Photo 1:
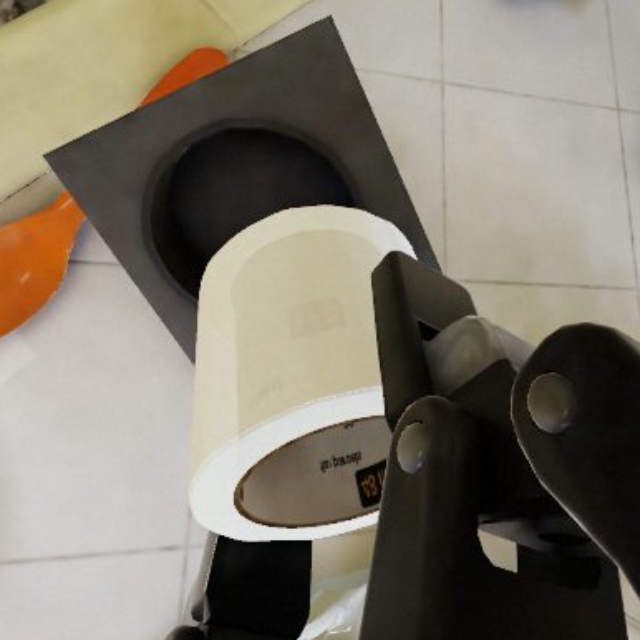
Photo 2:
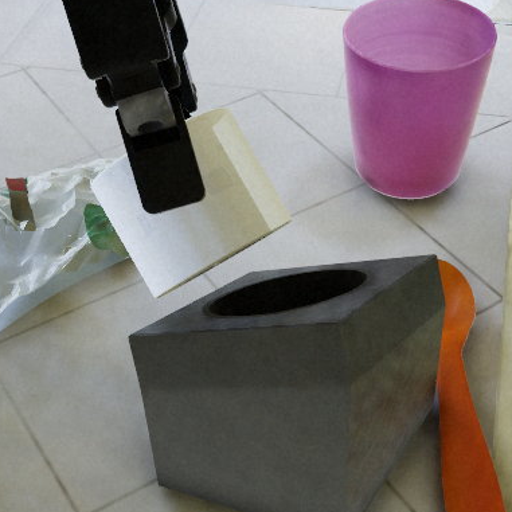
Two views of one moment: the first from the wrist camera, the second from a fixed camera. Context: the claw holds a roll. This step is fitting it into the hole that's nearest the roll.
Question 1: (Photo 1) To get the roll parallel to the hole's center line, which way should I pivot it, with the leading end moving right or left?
right
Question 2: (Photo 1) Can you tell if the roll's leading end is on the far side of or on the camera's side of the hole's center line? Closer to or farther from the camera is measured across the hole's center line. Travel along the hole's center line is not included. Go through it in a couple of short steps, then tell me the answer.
Photo 1: leading end at [313, 290], hole at [255, 229]
Photo 2: leading end at [224, 260], hole at [287, 291]
Let g be the gap along the axis, d the offset away from photo 1's camera, and s the offset to the right in photo 1
s ≈ 19.1 mm
In photo 1 it looks 10.0 mm out along the axis: 0.4 g + 0.9 d - 0.16 s = 10.0
In photo 2 it looks 16.2 mm out along the axis: 0.98 g + 0.19 d - 0.07 s = 16.2
Solving: g = 16.5 mm, d = 7.2 mm
=> far side
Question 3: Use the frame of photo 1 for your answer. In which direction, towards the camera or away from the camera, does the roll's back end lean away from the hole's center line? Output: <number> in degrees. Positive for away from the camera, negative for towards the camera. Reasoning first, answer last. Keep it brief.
Leading end at [313, 290]
30 mm back along its center line: [333, 391]
If it were straight, that would be at [308, 363]
The difference has a component of 29.9 px away from the camera
At about 3.9 px/mm, that's 29.9 / 3.9 = 7.7 mm
Its back end leans asin(7.7 / 30) = 15° that way, so its leading end points towards the camera
=> 15
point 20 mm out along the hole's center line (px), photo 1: [243, 259]
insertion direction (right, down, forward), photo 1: [-0.07, -0.34, 0.94]
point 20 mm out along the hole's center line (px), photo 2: [276, 239]
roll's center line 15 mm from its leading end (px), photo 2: [204, 224]
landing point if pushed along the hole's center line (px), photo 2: [234, 303]
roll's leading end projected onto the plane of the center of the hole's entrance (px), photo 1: [314, 263]
